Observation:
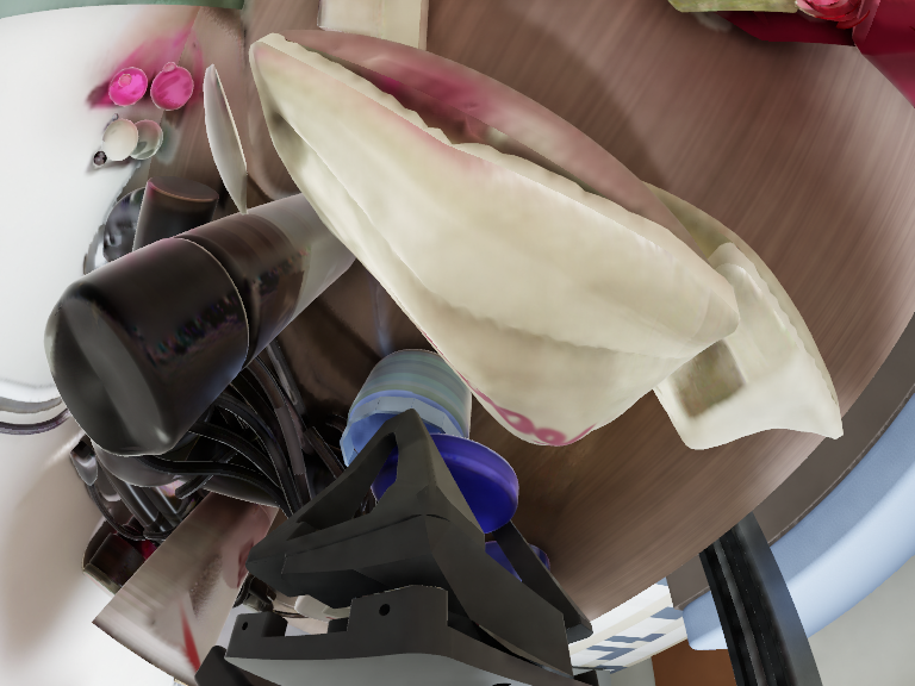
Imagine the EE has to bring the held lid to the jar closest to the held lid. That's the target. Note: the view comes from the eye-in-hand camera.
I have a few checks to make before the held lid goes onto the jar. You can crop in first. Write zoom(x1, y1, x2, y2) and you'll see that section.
zoom(260, 300, 600, 640)
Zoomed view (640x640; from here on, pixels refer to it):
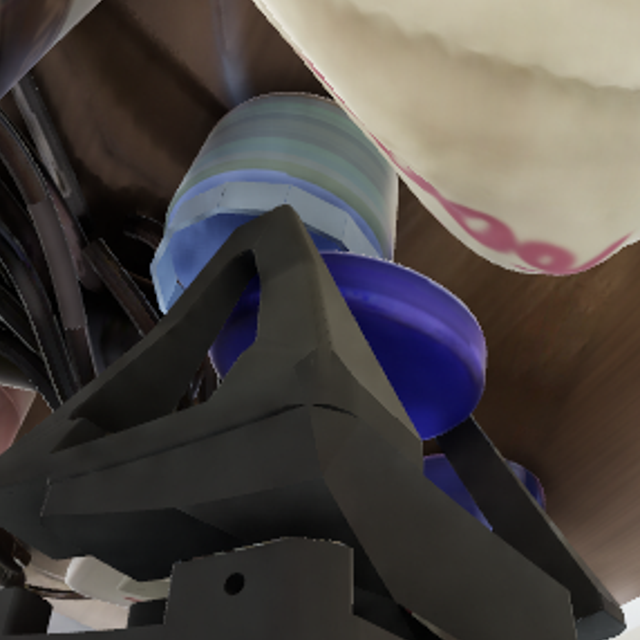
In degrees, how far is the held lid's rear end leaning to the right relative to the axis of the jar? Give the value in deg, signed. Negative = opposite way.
-1
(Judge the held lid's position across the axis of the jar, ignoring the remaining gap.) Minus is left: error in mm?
21.6 mm
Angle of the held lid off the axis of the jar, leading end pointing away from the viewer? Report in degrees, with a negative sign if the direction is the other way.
-7
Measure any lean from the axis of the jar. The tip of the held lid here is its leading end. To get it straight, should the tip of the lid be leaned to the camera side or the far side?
Lean it 7° to the far side.
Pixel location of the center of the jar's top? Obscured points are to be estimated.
(261,299)
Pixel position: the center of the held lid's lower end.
(352,336)
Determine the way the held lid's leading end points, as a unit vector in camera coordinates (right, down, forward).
[0.14, -0.55, 0.82]
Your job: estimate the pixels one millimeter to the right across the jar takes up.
4.4
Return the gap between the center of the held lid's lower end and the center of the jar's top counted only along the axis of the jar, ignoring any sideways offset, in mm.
6.7 mm
